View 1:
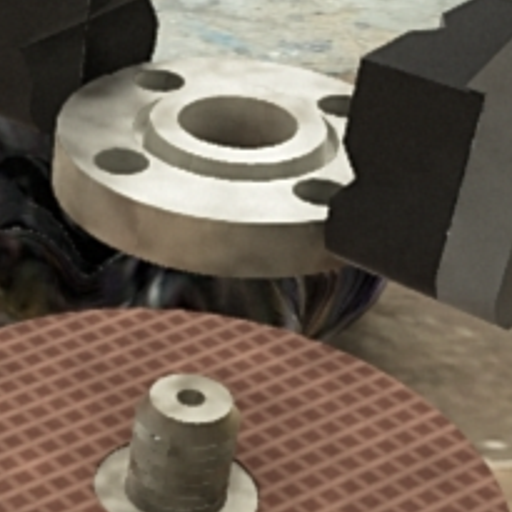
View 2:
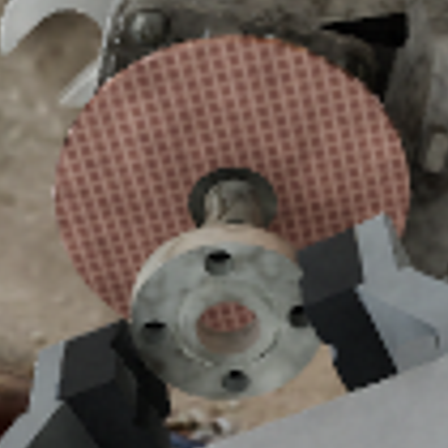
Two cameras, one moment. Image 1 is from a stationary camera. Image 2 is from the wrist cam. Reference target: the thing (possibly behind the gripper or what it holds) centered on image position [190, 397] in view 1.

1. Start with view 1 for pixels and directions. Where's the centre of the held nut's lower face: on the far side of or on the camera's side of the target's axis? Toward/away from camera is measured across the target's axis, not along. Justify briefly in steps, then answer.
View 1: leading end at (227,186), target at (190,397)
View 2: leading end at (227,305), target at (235,239)
Let g be the gap along the axis, d the offset away from view 1's camera, and s the offset to the right in view 1
s ≈ 0.1 mm
In view 1 it looks 18.4 mm out along the axis: 0.81 g + 0.58 d = 18.4
In view 2 it looks 10.0 mm out along the axis: 0.55 g - 0.51 d - 0.66 s = 10.0
Solving: g = 20.8 mm, d = 2.7 mm
Answer: Far side
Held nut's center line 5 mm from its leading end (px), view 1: (235,132)
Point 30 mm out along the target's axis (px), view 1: (241,99)
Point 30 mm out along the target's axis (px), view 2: (243,350)
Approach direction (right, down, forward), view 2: [-0.08, -0.52, 0.85]
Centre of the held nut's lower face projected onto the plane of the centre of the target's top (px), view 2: (222,232)
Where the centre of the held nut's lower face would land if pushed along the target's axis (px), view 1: (194,382)
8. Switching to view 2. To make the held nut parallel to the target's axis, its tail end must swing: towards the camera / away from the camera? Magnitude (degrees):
0°
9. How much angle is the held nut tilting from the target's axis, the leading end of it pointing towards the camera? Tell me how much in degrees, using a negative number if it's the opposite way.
0
